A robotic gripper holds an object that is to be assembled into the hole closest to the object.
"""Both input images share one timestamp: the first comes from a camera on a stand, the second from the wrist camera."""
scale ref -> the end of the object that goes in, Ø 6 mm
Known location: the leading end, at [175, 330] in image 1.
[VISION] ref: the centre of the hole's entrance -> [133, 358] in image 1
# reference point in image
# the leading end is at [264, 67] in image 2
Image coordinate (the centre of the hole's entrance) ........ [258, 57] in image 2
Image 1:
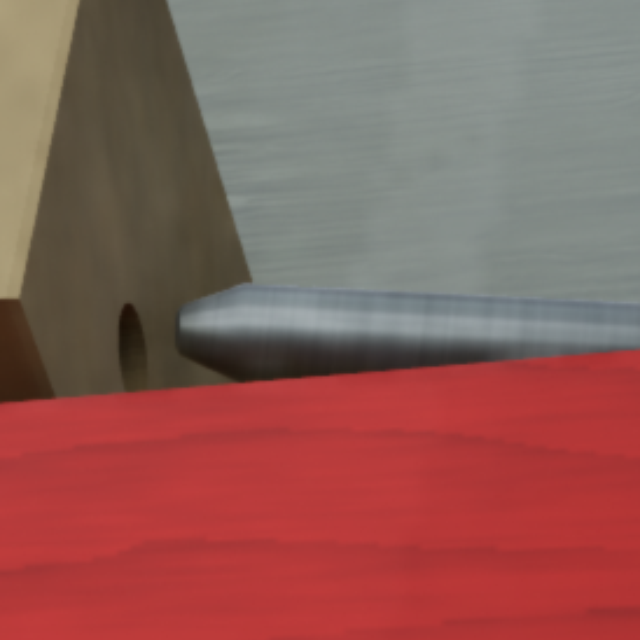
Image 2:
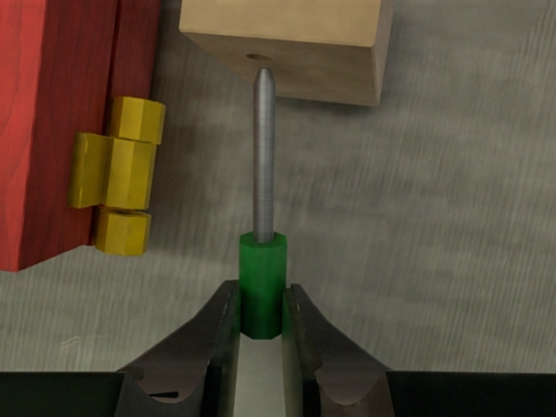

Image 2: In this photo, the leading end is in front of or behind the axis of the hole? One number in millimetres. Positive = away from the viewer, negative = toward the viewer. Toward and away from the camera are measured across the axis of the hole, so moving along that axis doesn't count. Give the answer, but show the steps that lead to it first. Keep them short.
Image 2: leading end at [264, 67], hole at [258, 57]
Image 1: leading end at [175, 330], hole at [133, 358]
Let g be the gap along the axis, d the offset away from image 2's camera, and s the offset to the right in image 2
s ≈ 1.9 mm
In image 2 it looks 2.2 mm out along the axis: 0.98 g + 0.22 d = 2.2
In image 1 it looks -1.4 mm across the axis (down is positive): 0.89 d - 0.46 s = -1.4
Solving: g = 2.4 mm, d = -0.6 mm
So: -0.6
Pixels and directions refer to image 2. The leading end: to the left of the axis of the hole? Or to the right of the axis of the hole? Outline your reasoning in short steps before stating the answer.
Leading end at [264, 67], hole at [258, 57]
Gap along the axis ≈ 2.4 mm
Pushed straight in, it lands at [266, 58]
Its miss has a component of 7.4 px to the right
Scale that way ≈ 3.83 px/mm
Offset = 7.4 / 3.83 = 1.9 mm
So: Right
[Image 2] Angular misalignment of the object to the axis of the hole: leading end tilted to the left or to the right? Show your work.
Leading end at [264, 67]
50 mm back along its center line: [263, 244]
If it were straight, that would be at [239, 254]
The difference has a component of 23.2 px to the right
At about 3.55 px/mm, that's 23.2 / 3.55 = 6.5 mm
Its back end leans asin(6.5 / 50) = 7° that way, so its leading end points to the left
So: Left
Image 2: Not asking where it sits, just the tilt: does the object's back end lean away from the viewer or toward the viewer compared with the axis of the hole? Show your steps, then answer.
If it were straight, the object would be seen about 78° from end-on
It's seen about 92° from end-on
Its back end leans 92 - 78 = 14° away from the viewer, so its leading end points toward the viewer
So: Away
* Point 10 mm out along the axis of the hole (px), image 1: [297, 343]
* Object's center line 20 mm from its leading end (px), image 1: [512, 347]
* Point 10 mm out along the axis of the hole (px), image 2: [253, 95]
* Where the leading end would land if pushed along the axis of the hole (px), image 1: [136, 333]
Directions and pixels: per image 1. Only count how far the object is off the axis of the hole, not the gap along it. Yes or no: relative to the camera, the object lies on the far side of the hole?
Yes
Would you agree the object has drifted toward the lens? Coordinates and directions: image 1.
No
